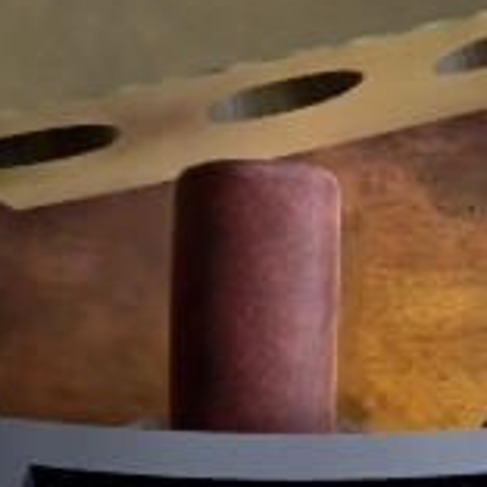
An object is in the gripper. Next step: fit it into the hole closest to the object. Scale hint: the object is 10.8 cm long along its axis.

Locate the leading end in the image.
(255, 166)
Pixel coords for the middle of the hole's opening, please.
(282, 98)
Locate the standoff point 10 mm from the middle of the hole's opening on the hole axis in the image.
(294, 144)
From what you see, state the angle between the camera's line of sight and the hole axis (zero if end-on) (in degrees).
78
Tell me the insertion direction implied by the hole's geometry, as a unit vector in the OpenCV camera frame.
[-0.22, -0.93, 0.30]
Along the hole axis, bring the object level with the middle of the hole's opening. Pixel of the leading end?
(239, 99)
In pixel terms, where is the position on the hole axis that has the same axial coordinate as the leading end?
(298, 162)
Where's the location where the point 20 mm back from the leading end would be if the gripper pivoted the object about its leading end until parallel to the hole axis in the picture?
(279, 267)
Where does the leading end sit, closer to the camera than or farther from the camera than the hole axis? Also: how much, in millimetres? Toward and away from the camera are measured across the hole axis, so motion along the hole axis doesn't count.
Unclear from this view: somewhere between 16 mm closer and 3 mm closer. A closer look or another angle would help.
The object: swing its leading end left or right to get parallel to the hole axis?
left
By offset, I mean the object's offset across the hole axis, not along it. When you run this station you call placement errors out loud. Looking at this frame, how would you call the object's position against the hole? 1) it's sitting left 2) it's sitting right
1
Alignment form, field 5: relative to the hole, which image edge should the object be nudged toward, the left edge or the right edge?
Right edge
